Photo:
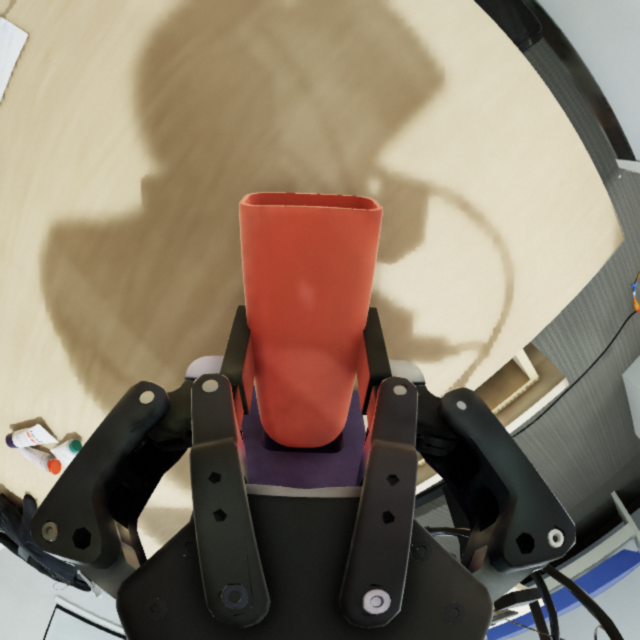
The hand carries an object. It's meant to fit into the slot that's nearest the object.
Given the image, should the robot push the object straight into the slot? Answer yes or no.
No. Tilt the object's back end 8 degrees to the far side, pivoting on its leading end. Turn it 2 degrees clockwise, as seen from its back end. Then slide it straight in.

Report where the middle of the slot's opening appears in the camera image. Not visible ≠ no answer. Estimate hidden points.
(302, 437)

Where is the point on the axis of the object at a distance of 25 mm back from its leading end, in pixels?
(304, 403)

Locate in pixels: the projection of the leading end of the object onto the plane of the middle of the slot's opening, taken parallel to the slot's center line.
(303, 438)

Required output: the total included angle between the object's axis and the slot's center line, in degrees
8

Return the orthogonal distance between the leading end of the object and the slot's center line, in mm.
0
